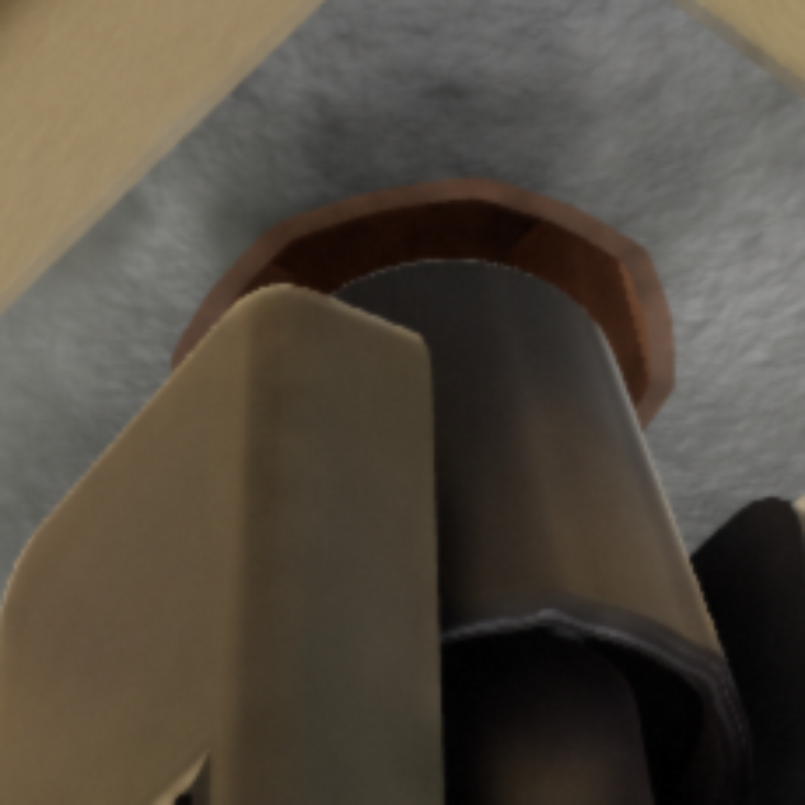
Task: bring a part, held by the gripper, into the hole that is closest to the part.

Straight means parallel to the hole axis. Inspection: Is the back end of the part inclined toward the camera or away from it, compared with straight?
The back end is inclined 7° toward the camera.
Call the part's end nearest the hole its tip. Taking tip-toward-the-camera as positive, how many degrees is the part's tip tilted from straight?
-7 degrees
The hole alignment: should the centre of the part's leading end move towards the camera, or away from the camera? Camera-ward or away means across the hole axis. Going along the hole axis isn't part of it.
Away
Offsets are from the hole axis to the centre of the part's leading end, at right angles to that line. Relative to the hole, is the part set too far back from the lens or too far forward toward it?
Too far forward toward the lens, 3 mm.
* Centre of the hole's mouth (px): [428, 373]
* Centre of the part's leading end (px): [437, 406]
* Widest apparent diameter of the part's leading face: 372 px
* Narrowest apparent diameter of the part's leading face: 289 px
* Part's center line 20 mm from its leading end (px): [496, 746]
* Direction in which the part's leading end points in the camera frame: [-0.14, -0.55, 0.83]
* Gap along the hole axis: 5 mm
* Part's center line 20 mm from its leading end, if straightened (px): [499, 787]
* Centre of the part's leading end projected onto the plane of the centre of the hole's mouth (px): [424, 324]
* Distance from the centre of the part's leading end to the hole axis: 3 mm
